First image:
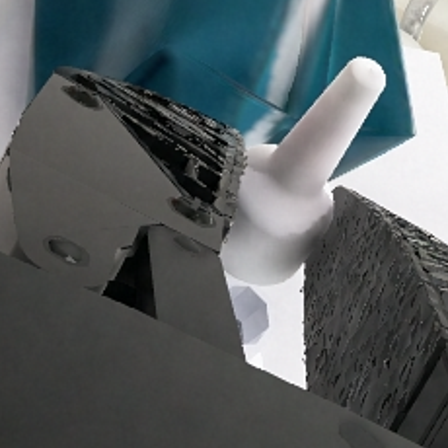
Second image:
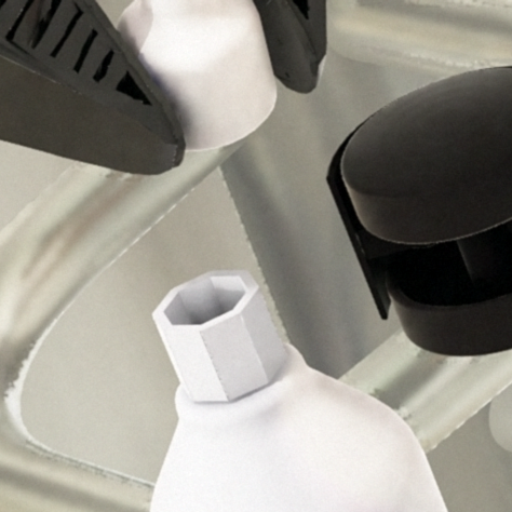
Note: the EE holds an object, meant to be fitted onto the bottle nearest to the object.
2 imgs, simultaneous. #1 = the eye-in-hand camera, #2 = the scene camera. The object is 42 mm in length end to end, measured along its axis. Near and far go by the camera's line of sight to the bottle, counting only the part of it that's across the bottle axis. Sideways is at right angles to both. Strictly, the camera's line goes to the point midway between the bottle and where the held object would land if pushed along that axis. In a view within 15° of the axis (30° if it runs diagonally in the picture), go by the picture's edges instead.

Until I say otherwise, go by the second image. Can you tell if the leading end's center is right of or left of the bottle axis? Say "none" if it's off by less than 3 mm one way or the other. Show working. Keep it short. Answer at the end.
Leading end at x=203, y=109, bottle at x=205, y=300
Gap along the axis ≈ 23.6 mm
Pushed straight on, it lands at x=265, y=259
Its miss has a component of 70.9 px right
Scale that way ≈ 7.65 px/mm
Offset = 70.9 / 7.65 = 9.3 mm
Final answer: Right
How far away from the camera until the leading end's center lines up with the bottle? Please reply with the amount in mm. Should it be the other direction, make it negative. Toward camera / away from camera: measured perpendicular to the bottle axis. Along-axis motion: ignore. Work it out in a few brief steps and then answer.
The second image: leading end at x=203, y=109, bottle at x=205, y=300
The first image: leading end at x=248, y=239, bottle at x=241, y=314
Let g be the gap along the axis, d the offset away from the second image's camera, and s the offset to the right in the second image
s ≈ 9.3 mm
In the second image it looks 22.7 mm out along the axis: 0.88 g + 0.47 d = 22.7
In the first image it looks 8.2 mm out along the axis: 0.53 g - 0.85 d - 0.07 s = 8.2
Solving: g = 23.5 mm, d = 4.3 mm
Final answer: -4.3
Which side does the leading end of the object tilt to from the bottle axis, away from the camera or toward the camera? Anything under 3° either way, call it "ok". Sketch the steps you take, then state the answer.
Leading end at x=203, y=109
10 mm back along its center line: x=190, y=47
If it were straight, that would be at x=177, y=44
The difference has a component of 5.7 px toward the camera
At about 3.38 px/mm, that's 5.7 / 3.38 = 1.7 mm
Its back end leans asin(1.7 / 10) = 10° that way, so its leading end points away from the camera
Final answer: Away
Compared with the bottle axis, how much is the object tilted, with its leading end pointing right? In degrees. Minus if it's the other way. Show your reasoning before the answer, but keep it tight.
Leading end at x=203, y=109
10 mm back along its center line: x=190, y=47
If it were straight, that would be at x=177, y=44
The difference has a component of 11.0 px right
At about 7.83 px/mm, that's 11.0 / 7.83 = 1.4 mm
Its back end leans asin(1.4 / 10) = 8° that way, so its leading end points left
Final answer: -8
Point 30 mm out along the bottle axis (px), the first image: x=317, y=252
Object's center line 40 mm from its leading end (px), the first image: x=363, y=79
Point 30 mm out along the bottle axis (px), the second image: x=125, y=108
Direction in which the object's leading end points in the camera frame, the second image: [0.15, 0.75, 0.64]
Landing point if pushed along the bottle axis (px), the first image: x=194, y=289
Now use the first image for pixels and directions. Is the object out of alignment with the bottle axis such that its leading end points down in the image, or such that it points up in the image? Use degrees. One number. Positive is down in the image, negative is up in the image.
8
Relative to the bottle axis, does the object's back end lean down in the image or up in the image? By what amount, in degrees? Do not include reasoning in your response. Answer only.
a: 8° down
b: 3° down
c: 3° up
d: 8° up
d
